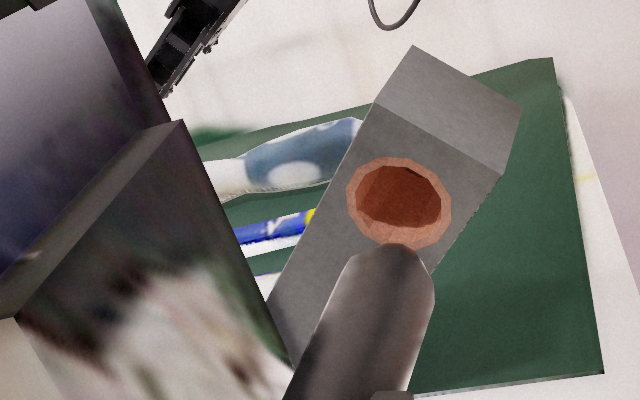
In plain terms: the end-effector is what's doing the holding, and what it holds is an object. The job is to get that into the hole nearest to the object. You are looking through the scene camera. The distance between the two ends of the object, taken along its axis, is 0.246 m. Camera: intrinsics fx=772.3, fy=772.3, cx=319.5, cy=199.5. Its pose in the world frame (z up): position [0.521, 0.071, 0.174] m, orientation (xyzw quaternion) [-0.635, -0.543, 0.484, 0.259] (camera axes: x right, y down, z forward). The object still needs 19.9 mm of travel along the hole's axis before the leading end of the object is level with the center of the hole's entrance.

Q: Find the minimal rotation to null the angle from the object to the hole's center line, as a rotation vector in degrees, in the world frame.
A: [-1, -2, -1]
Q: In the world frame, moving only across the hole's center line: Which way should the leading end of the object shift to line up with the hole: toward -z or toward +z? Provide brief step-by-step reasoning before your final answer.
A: Move to the right ≈ -6.3 mm, along [0.23, 0.75, -0.62]
Move away from the viewer ≈ -3.2 mm, along [-0.18, -0.59, -0.79]
z: -6.3 × -0.62 + -3.2 × -0.79 = 6.4 mm
Answer: +z
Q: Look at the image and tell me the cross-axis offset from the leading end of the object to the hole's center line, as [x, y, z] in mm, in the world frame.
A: [-0.9, -2.9, 6.4]
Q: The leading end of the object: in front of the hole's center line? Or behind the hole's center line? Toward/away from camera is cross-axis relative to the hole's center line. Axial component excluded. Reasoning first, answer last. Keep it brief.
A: Leading end at [396, 264], hole at [397, 205]
Gap along the axis ≈ 19.9 mm
Pushed straight in, it lands at [414, 223]
Its miss has a component of 9.5 px away from the viewer
Scale that way ≈ 3.01 px/mm
Offset = 9.5 / 3.01 = 3.2 mm
Answer: Behind
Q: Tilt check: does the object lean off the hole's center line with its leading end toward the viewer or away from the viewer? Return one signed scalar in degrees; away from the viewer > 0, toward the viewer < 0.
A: -1
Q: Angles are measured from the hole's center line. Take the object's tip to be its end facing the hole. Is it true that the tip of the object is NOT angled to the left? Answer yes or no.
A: no
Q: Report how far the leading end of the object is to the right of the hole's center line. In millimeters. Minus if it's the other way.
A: 6.3
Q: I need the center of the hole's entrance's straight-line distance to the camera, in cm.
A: 21.2 cm
